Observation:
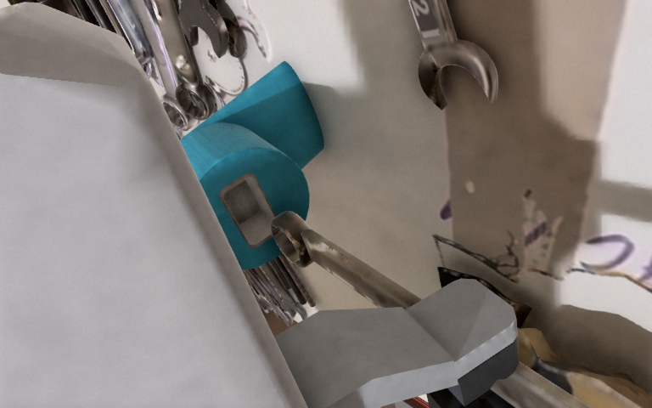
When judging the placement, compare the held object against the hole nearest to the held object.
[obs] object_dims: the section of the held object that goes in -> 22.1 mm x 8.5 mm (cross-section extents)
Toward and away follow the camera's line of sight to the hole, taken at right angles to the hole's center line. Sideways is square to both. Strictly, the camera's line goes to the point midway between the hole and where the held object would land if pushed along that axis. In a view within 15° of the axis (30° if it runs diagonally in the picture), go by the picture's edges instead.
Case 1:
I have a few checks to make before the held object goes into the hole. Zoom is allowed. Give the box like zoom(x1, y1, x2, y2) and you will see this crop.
zoom(210, 120, 470, 380)
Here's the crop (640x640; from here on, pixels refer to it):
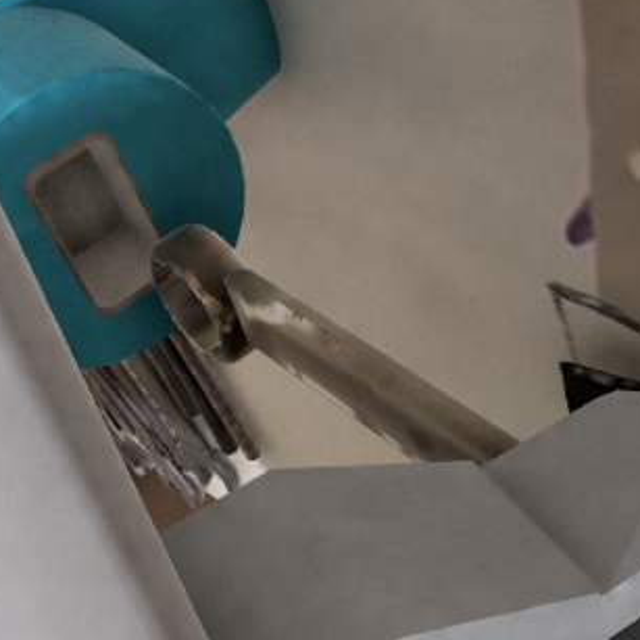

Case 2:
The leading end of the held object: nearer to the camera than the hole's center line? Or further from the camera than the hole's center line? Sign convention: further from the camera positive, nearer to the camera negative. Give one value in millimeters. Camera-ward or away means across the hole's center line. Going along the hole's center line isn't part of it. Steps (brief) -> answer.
Leading end at (172, 271), hole at (103, 226)
Gap along the axis ≈ 2.3 mm
Pushed straight in, it lands at (166, 265)
Its miss has a component of 72.1 px further from the camera
Scale that way ≈ 5.24 px/mm
Offset = 72.1 / 5.24 = 13.8 mm
Answer: 13.8

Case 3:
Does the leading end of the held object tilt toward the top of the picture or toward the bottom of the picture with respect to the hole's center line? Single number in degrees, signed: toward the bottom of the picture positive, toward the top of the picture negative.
7

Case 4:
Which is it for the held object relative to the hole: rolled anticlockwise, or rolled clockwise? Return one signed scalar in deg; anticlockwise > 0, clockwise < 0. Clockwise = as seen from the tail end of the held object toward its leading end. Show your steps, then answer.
Across its leading end, its midline runs from (151, 285) to (192, 257)
Matched to the hole, that would run from (152, 287) to (192, 256)
So it's rolled about 4° clockwise
Answer: -4

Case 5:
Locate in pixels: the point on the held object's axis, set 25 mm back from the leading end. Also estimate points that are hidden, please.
(259, 327)

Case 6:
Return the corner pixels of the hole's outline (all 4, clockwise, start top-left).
(24, 183), (103, 133), (173, 266), (102, 314)

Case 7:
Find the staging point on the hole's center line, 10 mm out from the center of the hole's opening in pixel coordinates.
(128, 252)

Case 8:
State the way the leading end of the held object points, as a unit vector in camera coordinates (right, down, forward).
[-0.58, -0.28, 0.77]

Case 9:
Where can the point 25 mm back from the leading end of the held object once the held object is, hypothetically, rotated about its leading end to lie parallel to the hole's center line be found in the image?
(246, 343)

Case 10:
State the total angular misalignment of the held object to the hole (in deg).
7
